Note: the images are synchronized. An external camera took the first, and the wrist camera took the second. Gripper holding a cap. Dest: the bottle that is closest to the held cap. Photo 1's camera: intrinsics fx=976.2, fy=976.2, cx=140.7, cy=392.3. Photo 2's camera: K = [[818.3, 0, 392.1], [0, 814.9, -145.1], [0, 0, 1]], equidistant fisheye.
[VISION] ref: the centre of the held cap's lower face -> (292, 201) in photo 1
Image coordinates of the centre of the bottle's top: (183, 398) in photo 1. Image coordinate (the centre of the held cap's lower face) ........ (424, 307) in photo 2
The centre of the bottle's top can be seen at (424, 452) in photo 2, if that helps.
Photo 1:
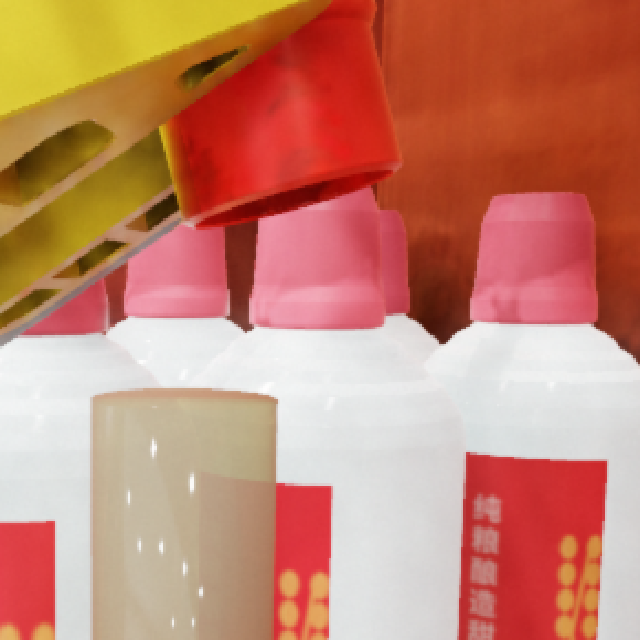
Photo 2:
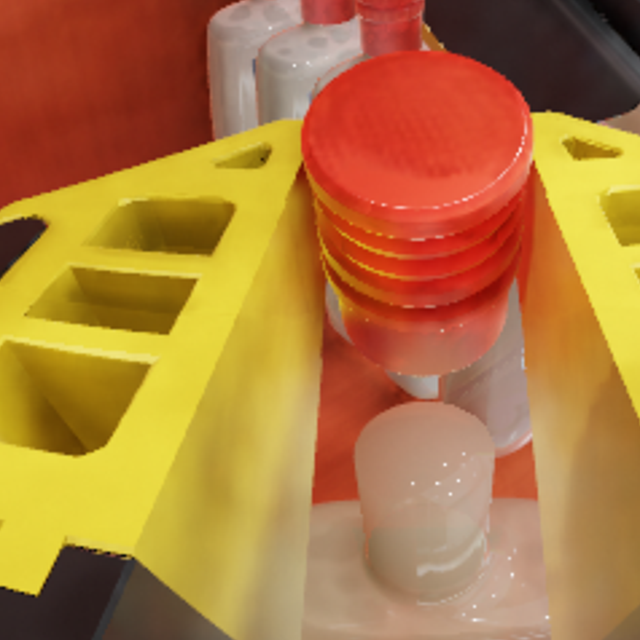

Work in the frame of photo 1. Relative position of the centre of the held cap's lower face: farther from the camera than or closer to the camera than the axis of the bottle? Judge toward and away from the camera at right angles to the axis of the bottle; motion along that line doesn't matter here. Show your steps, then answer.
Photo 1: bottom at (292, 201), bottle at (183, 398)
Photo 2: bottom at (424, 307), bottle at (424, 452)
Let g be the gap along the axis, d the offset away from photo 1's camera, and s the offset to the right in photo 1
s ≈ 10.1 mm
In photo 1 it looks 18.6 mm out along the axis: 0.99 g + 0.12 d - 0.01 s = 18.6
In photo 2 it looks 0.5 mm across the axis (right is positive): -0.99 d - 0.14 s = 0.5
Solving: g = 19.1 mm, d = -1.9 mm
=> Closer
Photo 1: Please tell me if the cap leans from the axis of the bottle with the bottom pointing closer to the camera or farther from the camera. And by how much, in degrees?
3° closer
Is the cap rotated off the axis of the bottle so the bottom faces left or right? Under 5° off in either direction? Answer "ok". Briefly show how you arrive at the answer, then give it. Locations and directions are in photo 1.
Bottom at (292, 201)
10 mm back along its center line: (266, 96)
If it were straight, that would be at (294, 91)
The difference has a component of 27.8 px left
At about 10.88 px/mm, that's 27.8 / 10.88 = 2.6 mm
Its top leans asin(2.6 / 10) = 15° that way, so its bottom points right
=> Right
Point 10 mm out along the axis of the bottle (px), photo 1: (184, 296)
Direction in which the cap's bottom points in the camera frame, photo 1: [0.25, 0.97, 0.05]
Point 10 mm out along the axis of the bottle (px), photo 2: (423, 410)
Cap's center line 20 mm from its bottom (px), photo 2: (420, 220)
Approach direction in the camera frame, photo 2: [0.04, 0.97, 0.24]
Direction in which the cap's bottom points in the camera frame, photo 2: [0.05, 0.87, 0.48]
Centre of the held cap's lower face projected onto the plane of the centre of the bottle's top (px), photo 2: (426, 395)
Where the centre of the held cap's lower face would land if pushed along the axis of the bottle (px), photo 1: (288, 402)
